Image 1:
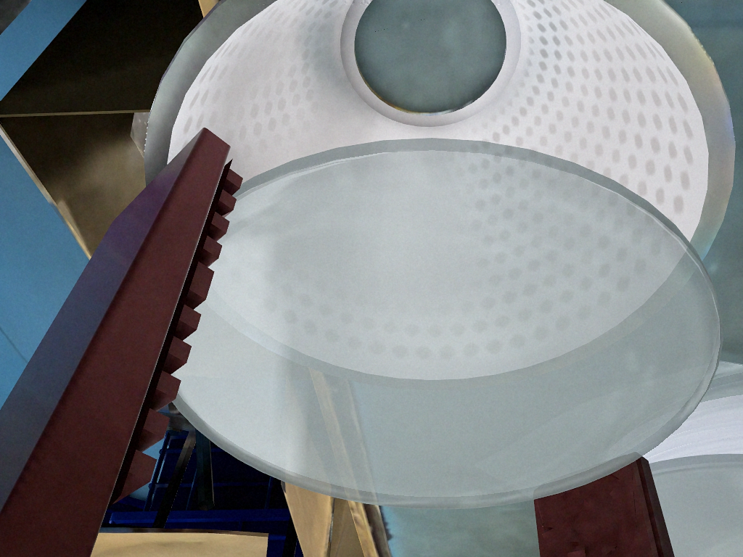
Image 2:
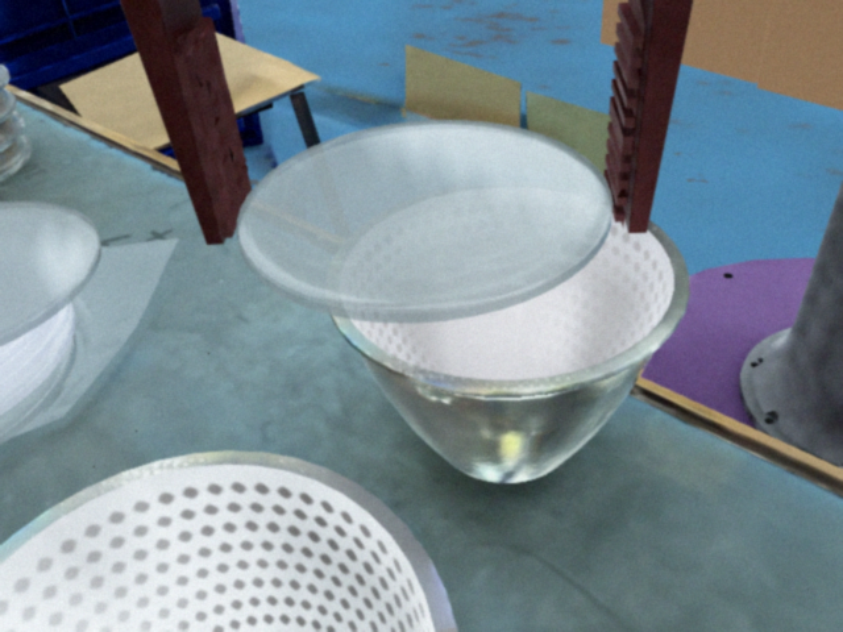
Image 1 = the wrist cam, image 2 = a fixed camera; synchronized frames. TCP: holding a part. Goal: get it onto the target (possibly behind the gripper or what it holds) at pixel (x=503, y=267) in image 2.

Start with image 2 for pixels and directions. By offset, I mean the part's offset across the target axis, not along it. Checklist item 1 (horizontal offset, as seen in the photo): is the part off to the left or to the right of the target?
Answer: Left

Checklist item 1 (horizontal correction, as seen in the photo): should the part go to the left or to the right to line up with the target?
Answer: Right

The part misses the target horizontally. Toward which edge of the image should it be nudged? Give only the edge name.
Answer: right

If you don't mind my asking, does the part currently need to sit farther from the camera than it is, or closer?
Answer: closer

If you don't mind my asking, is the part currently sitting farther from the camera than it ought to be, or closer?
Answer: farther
